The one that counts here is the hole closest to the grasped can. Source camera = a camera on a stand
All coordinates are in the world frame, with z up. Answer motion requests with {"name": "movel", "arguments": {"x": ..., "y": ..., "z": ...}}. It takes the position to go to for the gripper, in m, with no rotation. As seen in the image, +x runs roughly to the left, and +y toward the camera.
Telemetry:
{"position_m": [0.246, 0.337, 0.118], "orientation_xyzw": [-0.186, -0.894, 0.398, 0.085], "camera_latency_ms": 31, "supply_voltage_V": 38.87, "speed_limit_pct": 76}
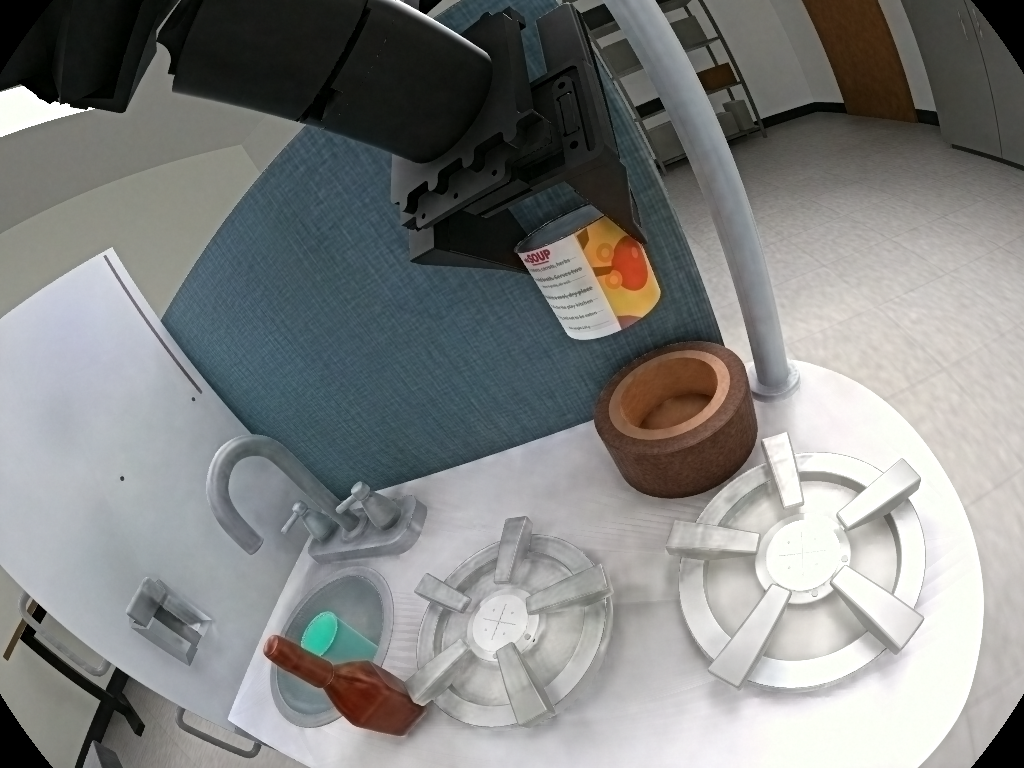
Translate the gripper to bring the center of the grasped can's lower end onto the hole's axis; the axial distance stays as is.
{"name": "movel", "arguments": {"x": 0.235, "y": 0.342, "z": 0.118}}
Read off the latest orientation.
[-0.186, -0.894, 0.398, 0.085]
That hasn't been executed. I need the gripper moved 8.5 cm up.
{"name": "movel", "arguments": {"x": 0.246, "y": 0.337, "z": 0.203}}
